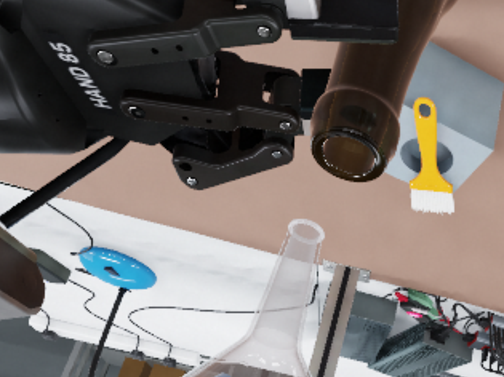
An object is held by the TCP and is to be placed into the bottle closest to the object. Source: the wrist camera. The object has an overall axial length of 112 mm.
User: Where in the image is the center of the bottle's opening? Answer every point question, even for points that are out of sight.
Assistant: (348, 157)

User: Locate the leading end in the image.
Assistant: (306, 229)

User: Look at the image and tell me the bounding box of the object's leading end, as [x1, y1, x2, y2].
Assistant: [289, 217, 324, 241]

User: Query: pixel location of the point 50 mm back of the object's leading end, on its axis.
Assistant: (267, 360)

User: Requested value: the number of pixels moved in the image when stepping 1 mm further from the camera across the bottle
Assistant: 1.7

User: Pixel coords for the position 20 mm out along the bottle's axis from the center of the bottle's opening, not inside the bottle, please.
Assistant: (335, 202)

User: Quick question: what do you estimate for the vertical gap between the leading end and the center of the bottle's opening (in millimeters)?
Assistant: 34 mm

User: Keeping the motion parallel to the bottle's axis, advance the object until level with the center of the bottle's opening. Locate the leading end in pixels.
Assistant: (330, 150)

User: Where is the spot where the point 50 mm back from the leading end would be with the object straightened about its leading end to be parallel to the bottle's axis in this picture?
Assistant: (266, 365)

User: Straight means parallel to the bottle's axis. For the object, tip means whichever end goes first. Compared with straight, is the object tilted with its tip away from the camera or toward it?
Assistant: It's tilted with its tip away from the camera.

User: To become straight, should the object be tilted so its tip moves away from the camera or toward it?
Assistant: It should be tilted so its tip moves toward the camera.

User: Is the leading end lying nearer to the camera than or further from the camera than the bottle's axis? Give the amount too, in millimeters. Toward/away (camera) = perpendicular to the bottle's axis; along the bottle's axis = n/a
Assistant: 0 mm
